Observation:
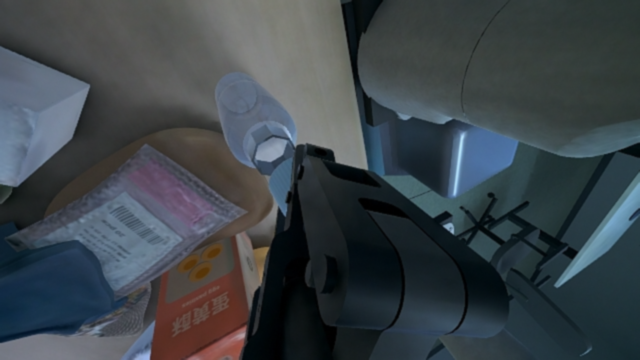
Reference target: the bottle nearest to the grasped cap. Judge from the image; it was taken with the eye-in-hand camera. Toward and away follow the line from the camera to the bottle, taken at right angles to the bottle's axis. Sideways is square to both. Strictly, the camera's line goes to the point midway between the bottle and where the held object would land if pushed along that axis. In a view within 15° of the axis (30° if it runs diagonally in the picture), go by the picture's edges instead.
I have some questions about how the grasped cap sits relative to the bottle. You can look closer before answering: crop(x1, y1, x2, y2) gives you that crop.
crop(240, 110, 370, 240)
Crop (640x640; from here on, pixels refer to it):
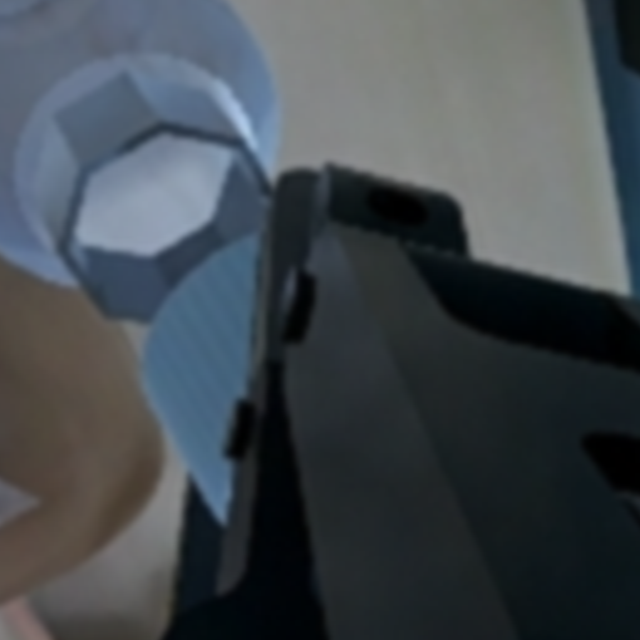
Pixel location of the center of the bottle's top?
(174, 230)
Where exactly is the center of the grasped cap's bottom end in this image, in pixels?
(270, 327)
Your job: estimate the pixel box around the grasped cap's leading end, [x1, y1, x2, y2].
[137, 217, 391, 425]
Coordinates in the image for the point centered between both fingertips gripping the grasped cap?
(316, 371)
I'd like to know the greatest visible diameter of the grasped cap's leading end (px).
278
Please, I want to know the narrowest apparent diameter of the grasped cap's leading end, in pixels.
174
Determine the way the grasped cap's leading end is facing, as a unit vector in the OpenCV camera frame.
[-0.48, -0.67, 0.57]
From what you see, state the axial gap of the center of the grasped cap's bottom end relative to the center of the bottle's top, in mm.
11.2
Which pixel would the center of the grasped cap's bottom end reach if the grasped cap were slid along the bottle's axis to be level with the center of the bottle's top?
(243, 285)
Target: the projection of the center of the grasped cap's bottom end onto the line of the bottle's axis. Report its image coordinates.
(199, 271)
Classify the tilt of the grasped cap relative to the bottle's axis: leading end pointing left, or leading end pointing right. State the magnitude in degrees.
0 degrees
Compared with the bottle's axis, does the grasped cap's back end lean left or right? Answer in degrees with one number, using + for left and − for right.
0
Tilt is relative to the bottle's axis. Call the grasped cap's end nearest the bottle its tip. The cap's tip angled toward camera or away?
toward
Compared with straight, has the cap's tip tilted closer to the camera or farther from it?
Closer to the camera.
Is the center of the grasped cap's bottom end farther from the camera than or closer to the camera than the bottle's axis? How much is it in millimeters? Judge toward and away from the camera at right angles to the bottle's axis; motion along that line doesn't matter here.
12.1 mm farther
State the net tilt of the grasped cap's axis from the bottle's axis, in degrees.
16
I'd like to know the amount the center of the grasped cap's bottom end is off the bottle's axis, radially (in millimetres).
12.6
